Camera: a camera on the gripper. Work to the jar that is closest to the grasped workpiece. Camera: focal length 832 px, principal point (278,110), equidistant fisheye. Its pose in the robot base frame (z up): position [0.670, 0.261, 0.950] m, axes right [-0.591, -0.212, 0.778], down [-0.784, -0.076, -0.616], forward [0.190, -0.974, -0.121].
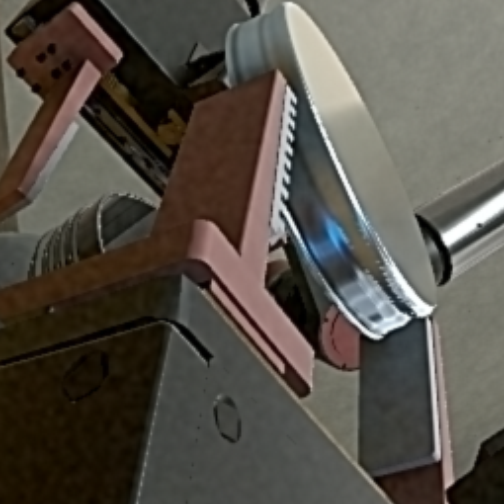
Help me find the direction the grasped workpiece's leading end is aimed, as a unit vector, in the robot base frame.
[0.22, -0.06, -0.97]

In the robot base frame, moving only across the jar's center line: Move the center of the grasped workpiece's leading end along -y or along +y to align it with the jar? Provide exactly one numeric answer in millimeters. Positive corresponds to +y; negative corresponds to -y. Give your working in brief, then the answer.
Move down in the image ≈ 11.0 mm, along [-1.00, -0.07, 0.00]
Move farther from the camera ≈ -10.4 mm, along [0.07, -1.00, 0.00]
y: 11.0 × -0.07 + -10.4 × -1.0 = 9.6 mm
Final answer: 9.6

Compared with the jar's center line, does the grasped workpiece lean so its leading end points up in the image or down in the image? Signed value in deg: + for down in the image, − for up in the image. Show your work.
Leading end at (309,182)
10 mm back along its center line: (346,165)
If it were straight, that would be at (342,157)
The difference has a component of 8.9 px down in the image
At about 4.14 px/mm, that's 8.9 / 4.14 = 2.1 mm
Its tail end leans asin(2.1 / 10) = 12° that way, so its leading end points up in the image
Final answer: -12

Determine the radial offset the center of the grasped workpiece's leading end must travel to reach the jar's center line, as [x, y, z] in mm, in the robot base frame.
[-11.7, 9.6, 0.0]

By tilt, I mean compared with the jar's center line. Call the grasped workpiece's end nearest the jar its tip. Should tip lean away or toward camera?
toward

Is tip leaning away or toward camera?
away

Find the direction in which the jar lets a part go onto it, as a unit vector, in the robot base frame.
[0.00, 0.00, -1.00]

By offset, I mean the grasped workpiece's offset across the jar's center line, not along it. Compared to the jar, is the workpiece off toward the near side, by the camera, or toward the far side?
Toward the far side, 10.4 mm.
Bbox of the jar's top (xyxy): [98, 191, 305, 452]
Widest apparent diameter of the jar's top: 318 px
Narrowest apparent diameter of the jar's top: 107 px
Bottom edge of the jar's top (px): (304,440)
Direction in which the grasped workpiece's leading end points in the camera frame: [-0.88, 0.43, 0.21]
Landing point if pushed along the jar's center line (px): (191,272)
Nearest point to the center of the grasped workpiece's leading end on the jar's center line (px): (332,223)
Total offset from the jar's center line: 15.1 mm
